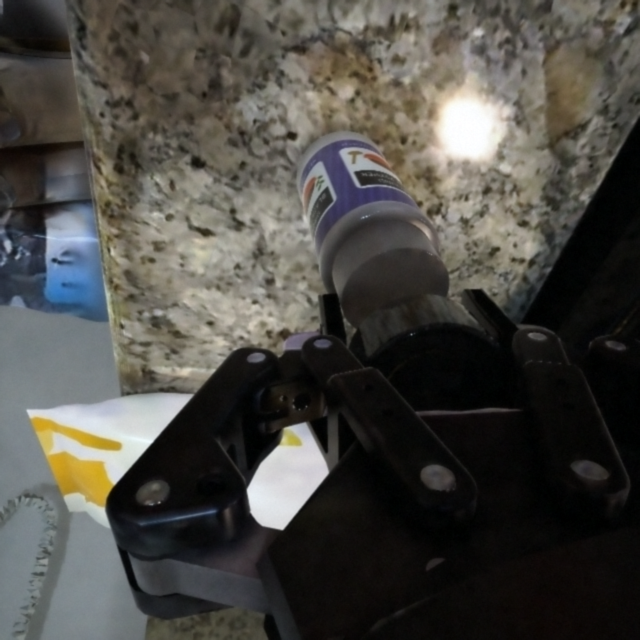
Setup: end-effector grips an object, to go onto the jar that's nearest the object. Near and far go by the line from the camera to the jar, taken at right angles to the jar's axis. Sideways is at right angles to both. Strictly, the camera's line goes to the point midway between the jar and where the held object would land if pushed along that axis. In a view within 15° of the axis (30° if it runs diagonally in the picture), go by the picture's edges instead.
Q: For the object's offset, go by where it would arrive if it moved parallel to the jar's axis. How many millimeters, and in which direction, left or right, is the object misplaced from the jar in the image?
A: 3 mm, left
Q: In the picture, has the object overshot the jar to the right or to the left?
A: It has overshot to the left.
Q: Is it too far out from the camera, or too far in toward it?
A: Too far out from the camera, 7 mm.
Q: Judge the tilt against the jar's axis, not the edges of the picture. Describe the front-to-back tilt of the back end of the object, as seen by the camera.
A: Leaning toward the camera
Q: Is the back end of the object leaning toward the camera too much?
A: Yes
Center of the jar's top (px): x=395, y=295
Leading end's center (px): x=416, y=359
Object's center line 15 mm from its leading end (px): x=428, y=385
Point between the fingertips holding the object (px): x=397, y=313
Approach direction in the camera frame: [-0.15, -0.63, 0.76]
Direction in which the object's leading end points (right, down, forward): [-0.05, -0.41, 0.91]
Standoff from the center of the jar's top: 24 mm
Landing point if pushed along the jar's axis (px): x=395, y=312
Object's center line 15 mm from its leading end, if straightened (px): x=431, y=395
